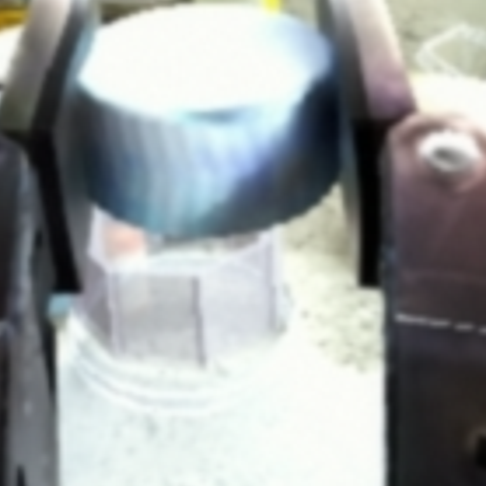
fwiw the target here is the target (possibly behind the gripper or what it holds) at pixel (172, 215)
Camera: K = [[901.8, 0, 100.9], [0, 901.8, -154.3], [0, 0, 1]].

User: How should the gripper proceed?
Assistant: Tilt the held part's rear end 5° further from the camera, pivoting on its bottom. Shift the held part 4.8 mm to the left. Then slide it straight on.

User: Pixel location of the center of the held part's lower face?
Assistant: (206, 158)

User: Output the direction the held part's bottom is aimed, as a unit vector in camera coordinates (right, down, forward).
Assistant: [0.09, 0.98, 0.19]

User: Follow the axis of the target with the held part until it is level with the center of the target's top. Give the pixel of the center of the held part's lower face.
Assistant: (211, 211)
